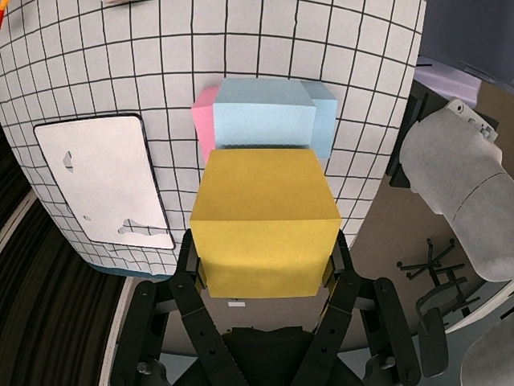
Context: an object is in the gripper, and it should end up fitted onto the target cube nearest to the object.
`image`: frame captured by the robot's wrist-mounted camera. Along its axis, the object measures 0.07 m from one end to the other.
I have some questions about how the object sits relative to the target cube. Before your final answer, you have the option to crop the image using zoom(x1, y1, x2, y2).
zoom(100, 40, 420, 360)
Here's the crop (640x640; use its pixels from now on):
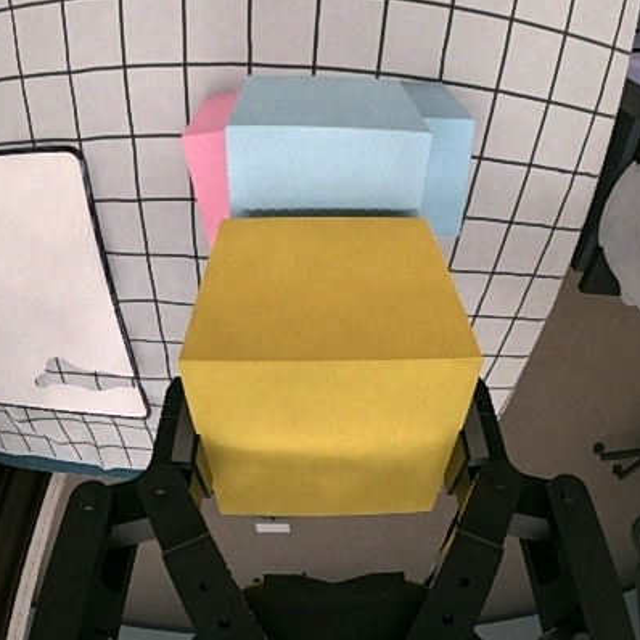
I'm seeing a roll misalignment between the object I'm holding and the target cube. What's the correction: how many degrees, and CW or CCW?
2° CW
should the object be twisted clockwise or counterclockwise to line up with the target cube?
clockwise
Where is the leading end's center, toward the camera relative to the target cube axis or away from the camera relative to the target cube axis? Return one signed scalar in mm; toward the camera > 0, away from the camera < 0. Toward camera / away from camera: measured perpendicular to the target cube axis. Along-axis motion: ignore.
-27
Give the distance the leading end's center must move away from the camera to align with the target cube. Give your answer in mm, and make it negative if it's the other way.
-27
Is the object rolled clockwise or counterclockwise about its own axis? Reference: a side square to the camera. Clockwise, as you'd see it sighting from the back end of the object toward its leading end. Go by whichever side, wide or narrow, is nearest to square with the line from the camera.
clockwise
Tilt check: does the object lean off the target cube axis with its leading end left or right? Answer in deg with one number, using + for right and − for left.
0
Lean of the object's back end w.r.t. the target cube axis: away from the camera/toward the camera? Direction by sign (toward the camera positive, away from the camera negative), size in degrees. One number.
4
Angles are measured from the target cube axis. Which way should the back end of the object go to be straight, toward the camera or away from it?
Away from the camera, by 4°.
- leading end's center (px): [323, 300]
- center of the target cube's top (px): [325, 218]
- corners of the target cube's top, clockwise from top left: [223, 125], [435, 133], [405, 295], [234, 291]
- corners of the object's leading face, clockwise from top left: [221, 217], [426, 217], [404, 365], [240, 367]
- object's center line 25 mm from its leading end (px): [325, 344]
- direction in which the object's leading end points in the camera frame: [-0.01, -0.60, 0.80]
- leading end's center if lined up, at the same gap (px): [326, 239]
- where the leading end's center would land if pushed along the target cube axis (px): [322, 277]
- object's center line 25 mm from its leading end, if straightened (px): [325, 348]
